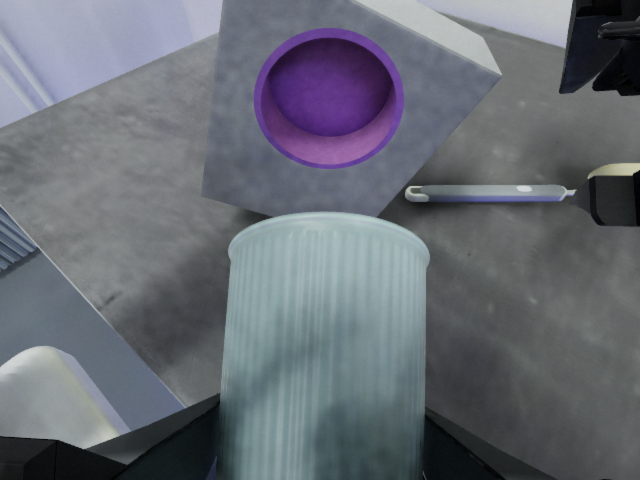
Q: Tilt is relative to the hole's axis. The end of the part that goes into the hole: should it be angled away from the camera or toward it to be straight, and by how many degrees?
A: Away from the camera, 8°

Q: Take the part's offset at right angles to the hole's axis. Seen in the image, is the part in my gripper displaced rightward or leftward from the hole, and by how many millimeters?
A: Rightward, 4.9 mm
